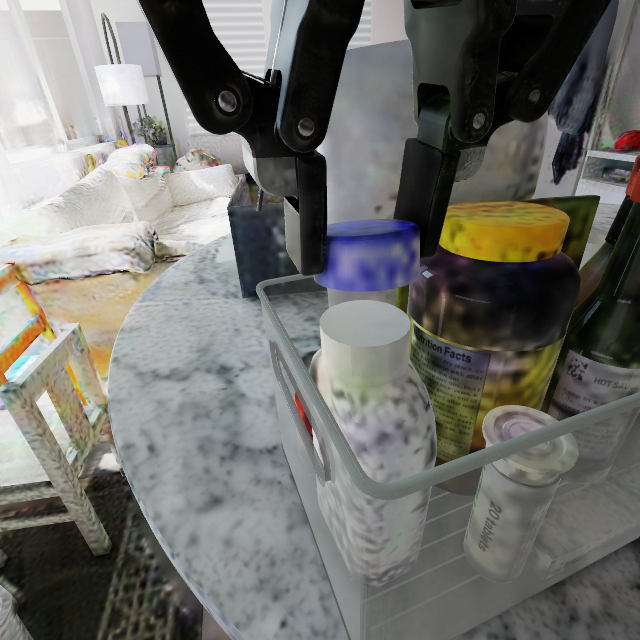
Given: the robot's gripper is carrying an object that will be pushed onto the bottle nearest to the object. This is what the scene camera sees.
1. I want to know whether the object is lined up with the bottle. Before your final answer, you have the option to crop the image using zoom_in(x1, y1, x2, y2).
zoom_in(290, 200, 470, 380)
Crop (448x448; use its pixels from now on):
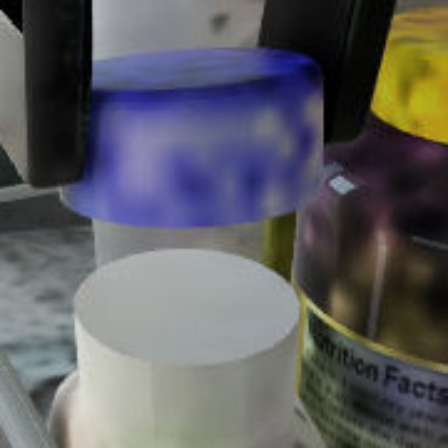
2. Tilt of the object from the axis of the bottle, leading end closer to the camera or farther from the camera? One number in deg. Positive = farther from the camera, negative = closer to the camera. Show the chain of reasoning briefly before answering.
Leading end at (188,189)
10 mm back along its center line: (186,121)
If it were straight, that would be at (189,123)
The difference has a component of 3.0 px farther from the camera
At about 2.33 px/mm, that's 3.0 / 2.33 = 1.3 mm
Its top leans asin(1.3 / 10) = 7° that way, so its leading end points closer to the camera
Answer: -7
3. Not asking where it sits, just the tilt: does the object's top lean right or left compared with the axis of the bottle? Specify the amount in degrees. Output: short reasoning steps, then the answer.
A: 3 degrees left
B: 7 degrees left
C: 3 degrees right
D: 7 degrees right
Leading end at (188,189)
10 mm back along its center line: (186,121)
If it were straight, that would be at (189,123)
The difference has a component of 4.0 px left
At about 7.1 px/mm, that's 4.0 / 7.1 = 0.6 mm
Its top leans asin(0.6 / 10) = 3° that way, so its leading end points right
Answer: A
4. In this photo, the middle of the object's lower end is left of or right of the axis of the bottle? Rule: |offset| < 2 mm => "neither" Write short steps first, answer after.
Leading end at (188,189), bottle at (186,300)
Gap along the axis ≈ 18.7 mm
Pushed straight on, it lands at (186,299)
Its miss has a component of 0.2 px right
Scale that way ≈ 6.44 px/mm
Offset = 0.2 / 6.44 = 0.0 mm
Answer: neither
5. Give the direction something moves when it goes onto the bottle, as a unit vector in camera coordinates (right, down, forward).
[0.04, 0.87, 0.49]
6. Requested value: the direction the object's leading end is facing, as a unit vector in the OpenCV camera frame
[0.08, 0.92, 0.37]
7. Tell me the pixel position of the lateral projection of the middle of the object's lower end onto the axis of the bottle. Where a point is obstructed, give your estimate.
(188,189)
